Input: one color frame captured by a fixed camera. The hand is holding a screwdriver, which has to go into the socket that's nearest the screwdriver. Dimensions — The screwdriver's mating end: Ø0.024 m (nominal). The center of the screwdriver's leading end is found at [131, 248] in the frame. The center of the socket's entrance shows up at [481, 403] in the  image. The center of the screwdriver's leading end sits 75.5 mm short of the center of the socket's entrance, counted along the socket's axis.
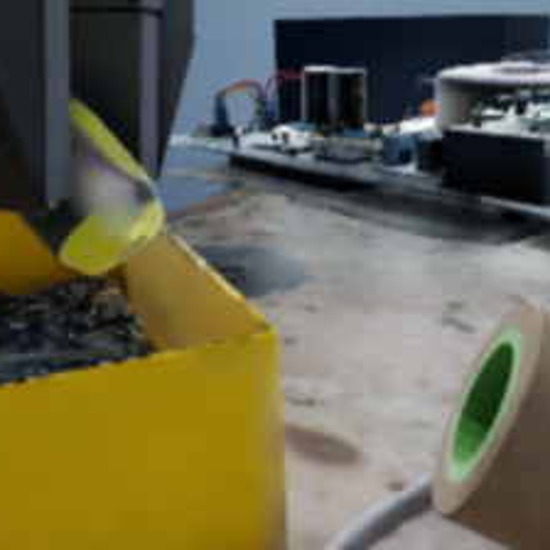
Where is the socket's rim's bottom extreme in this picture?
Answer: [454, 466]

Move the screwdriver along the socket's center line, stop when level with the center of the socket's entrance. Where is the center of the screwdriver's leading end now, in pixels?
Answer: [474, 410]

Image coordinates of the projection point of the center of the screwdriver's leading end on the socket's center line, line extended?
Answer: [131, 238]
